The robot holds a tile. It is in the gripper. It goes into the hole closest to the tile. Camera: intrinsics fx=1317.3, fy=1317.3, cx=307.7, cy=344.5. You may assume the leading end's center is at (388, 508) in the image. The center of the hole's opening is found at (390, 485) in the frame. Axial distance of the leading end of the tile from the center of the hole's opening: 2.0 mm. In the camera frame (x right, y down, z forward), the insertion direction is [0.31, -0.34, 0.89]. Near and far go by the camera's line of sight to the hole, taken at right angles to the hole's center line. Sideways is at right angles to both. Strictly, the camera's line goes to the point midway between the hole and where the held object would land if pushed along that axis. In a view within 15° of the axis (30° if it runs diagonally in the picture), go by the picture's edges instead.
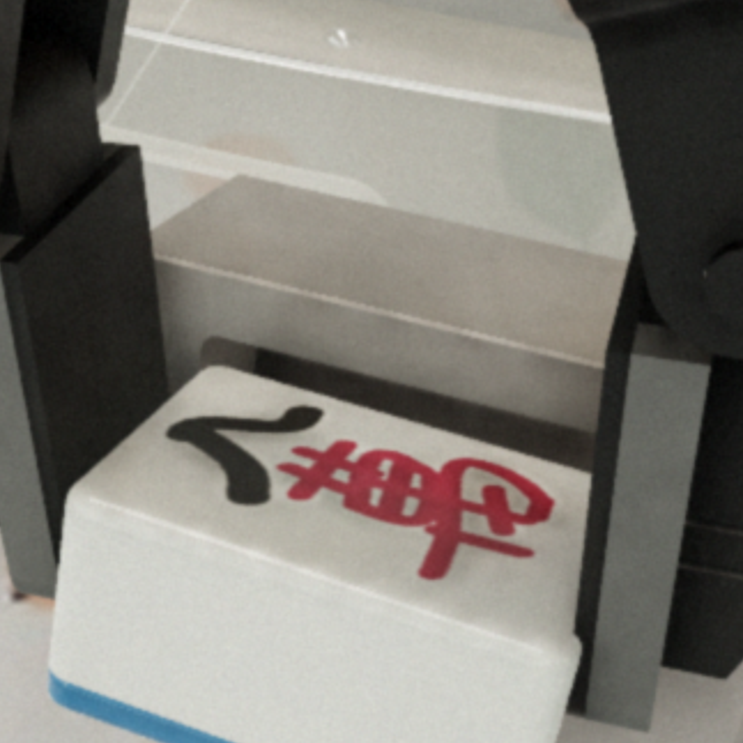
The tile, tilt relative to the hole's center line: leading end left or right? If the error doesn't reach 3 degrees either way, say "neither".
neither
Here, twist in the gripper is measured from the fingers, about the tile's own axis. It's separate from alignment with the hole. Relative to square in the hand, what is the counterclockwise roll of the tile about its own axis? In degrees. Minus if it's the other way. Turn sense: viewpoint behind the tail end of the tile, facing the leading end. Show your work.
Across its leading end, its midline runs from (197, 448) to (593, 571)
Square in the fingers, that would run from (195, 472) to (598, 547)
So it's rolled about 7° clockwise
=> -7
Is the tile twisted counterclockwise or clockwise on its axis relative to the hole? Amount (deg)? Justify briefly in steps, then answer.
Across its leading end, its midline runs from (197, 448) to (593, 571)
Matched to the hole, that would run from (196, 453) to (595, 566)
So it's rolled about 1° clockwise
=> 1 degree clockwise
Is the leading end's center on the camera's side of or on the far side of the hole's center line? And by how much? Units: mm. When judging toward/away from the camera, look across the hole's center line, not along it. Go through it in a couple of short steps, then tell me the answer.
Leading end at (388, 508), hole at (390, 485)
Gap along the axis ≈ 2.0 mm
Pushed straight in, it lands at (393, 499)
Its miss has a component of 10.7 px away from the camera
Scale that way ≈ 8.37 px/mm
Offset = 10.7 / 8.37 = 1.3 mm
=> 1.3 mm to the far side
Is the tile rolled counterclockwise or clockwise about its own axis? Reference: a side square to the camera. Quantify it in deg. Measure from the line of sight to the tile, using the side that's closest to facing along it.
16 degrees counterclockwise
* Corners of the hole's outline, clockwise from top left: (202, 332), (631, 442), (579, 639), (182, 521)
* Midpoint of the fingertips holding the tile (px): (345, 549)
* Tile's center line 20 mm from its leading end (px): (329, 607)
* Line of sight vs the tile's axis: 31 degrees
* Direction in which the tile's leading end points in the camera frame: [0.31, -0.33, 0.89]
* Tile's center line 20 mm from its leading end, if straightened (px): (330, 610)
